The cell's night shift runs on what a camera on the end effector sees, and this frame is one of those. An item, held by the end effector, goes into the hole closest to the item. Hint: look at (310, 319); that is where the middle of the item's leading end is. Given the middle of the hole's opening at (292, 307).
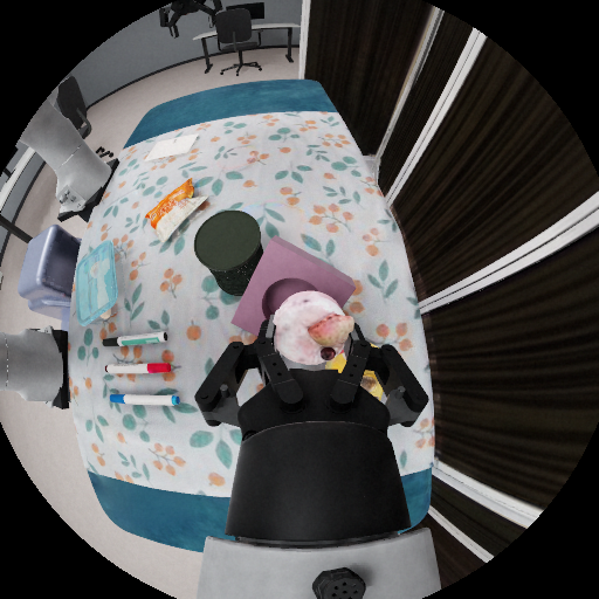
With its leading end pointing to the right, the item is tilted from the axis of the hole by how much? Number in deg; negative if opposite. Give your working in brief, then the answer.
Leading end at (310, 319)
30 mm back along its center line: (309, 339)
If it were straight, that would be at (309, 338)
The difference has a component of 0.6 px to the right
At about 1.21 px/mm, that's 0.6 / 1.21 = 0.5 mm
Its tail end leans asin(0.5 / 30) = 1° that way, so its leading end points to the left
Answer: -1
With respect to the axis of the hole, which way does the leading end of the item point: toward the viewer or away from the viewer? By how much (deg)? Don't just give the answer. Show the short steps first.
Leading end at (310, 319)
30 mm back along its center line: (309, 339)
If it were straight, that would be at (309, 338)
The difference has a component of 1.2 px away from the viewer
At about 0.98 px/mm, that's 1.2 / 0.98 = 1.2 mm
Its tail end leans asin(1.2 / 30) = 2° that way, so its leading end points toward the viewer
Answer: 2 deg toward
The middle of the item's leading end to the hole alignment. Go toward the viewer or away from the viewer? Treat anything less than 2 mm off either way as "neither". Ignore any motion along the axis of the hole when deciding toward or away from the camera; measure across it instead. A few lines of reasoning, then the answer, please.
Leading end at (310, 319), hole at (292, 307)
Gap along the axis ≈ 35.3 mm
Pushed straight in, it lands at (310, 303)
Its miss has a component of 6.6 px toward the viewer
Scale that way ≈ 0.82 px/mm
Offset = 6.6 / 0.82 = 8.0 mm
Answer: Away
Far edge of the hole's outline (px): (290, 333)
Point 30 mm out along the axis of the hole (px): (289, 321)
